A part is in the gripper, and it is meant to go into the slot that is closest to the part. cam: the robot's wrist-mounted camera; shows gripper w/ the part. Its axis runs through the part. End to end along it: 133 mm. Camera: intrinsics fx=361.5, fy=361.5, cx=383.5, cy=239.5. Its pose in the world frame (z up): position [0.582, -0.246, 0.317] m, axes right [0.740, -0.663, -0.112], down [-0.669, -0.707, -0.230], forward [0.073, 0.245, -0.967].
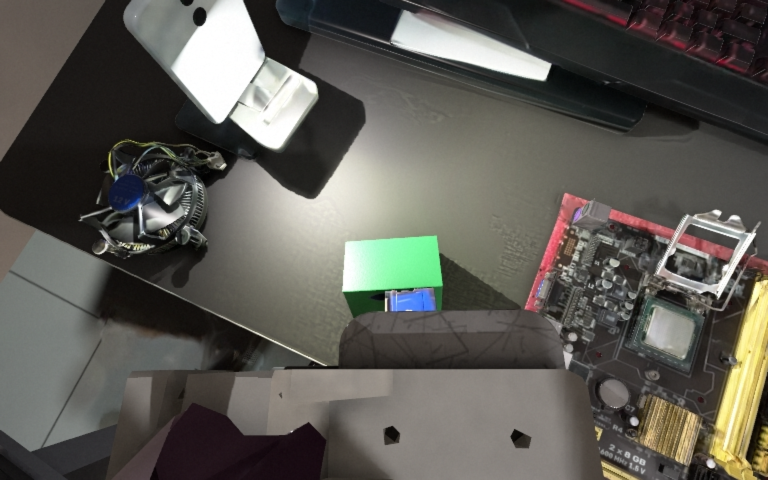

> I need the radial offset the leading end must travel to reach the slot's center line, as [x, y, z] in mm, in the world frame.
[-11.0, 2.5, -11.4]
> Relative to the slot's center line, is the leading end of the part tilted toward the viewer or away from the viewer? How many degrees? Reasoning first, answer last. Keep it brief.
If it were straight, the part would be seen about 61° from end-on
It's seen about 47° from end-on
Its tail end leans 61 - 47 = 14° toward the viewer, so its leading end points away from the viewer
So: 14 deg away
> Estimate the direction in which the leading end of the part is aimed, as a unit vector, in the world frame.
[0.49, 0.63, -0.61]
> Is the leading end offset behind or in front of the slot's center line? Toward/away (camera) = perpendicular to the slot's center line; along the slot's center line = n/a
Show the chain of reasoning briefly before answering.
Leading end at [409, 290], slot at [396, 296]
Gap along the axis ≈ 3.1 mm
Pushed straight in, it lands at [409, 286]
Its miss has a component of 9.0 px toward the viewer
Scale that way ≈ 0.69 px/mm
Offset = 9.0 / 0.69 = 13.0 mm
So: In front
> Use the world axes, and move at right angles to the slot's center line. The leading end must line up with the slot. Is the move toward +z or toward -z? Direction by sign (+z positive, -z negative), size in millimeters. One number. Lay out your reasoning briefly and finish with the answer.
Move to the right ≈ -9.4 mm, along [0.77, -0.64, -0.06]
Move away from the viewer ≈ 13.0 mm, along [-0.29, -0.27, -0.92]
z: -9.4 × -0.06 + 13.0 × -0.92 = -11.4 mm
So: -11.4
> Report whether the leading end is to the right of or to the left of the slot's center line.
Right
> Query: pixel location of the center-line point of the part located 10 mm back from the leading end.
[410, 302]
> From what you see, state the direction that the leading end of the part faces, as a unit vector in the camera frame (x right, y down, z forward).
[0.01, -0.63, 0.78]
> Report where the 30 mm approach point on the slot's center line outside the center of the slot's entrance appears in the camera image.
[397, 336]
